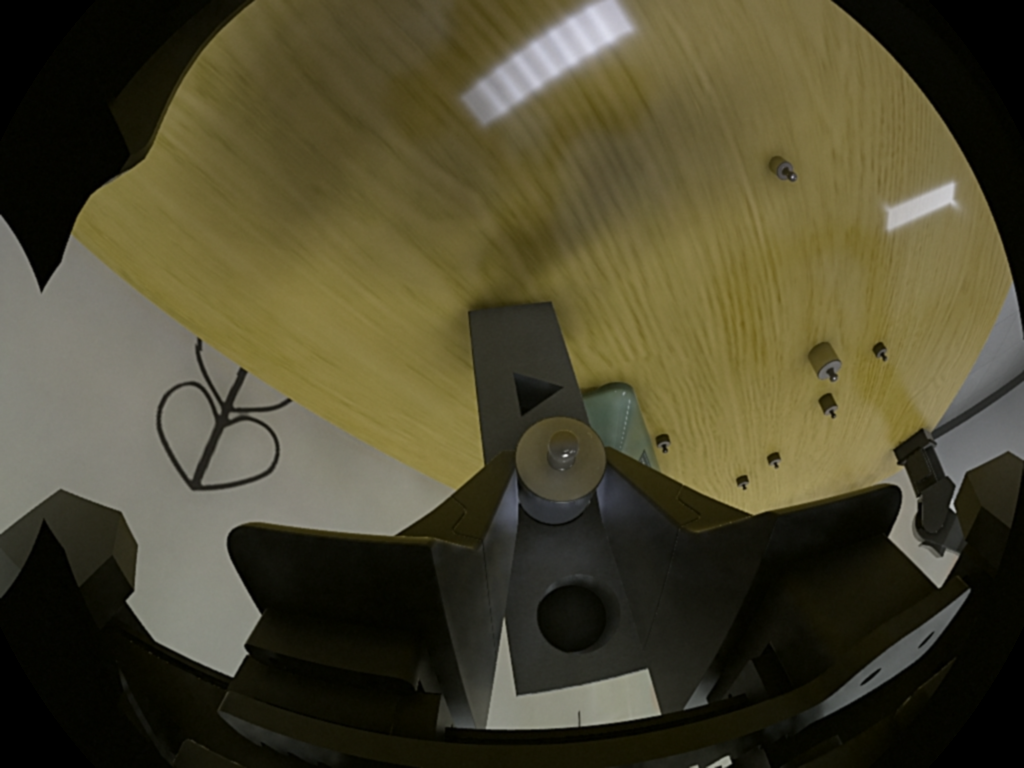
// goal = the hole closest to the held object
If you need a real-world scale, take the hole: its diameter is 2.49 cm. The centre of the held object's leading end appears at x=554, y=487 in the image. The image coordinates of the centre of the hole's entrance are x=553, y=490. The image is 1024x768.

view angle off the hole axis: 22.6°

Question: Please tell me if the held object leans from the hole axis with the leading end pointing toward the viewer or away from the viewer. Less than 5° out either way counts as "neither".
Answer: away

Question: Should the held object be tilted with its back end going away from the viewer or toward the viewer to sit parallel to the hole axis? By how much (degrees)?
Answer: away, 6.4°
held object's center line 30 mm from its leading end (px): x=562, y=452
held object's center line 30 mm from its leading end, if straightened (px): x=561, y=440
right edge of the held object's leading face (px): x=590, y=493
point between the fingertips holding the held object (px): x=548, y=466

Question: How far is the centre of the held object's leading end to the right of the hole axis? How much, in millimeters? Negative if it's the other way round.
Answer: 0
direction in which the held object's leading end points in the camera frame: [0.04, 0.52, 0.85]
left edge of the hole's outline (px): x=516, y=484
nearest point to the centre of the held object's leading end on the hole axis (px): x=555, y=481
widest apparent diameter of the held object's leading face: 74 px
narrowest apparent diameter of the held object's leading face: 70 px
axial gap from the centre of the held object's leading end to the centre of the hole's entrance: 8 mm
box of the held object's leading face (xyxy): [516, 453, 591, 524]
